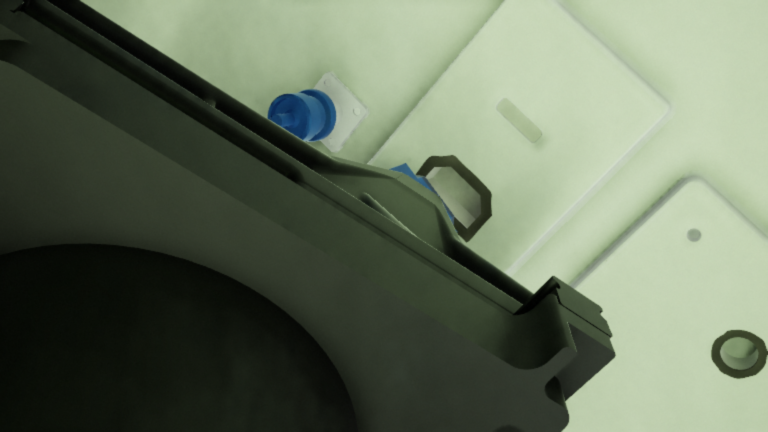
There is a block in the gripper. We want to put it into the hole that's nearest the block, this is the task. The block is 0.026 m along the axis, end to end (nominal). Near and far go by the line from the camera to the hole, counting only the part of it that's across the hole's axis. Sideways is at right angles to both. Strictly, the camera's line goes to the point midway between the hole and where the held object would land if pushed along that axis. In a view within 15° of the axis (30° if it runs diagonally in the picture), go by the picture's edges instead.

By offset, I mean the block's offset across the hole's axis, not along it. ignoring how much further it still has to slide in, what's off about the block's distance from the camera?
it's too far

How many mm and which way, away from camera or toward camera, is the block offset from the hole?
1.8 mm away from the camera.
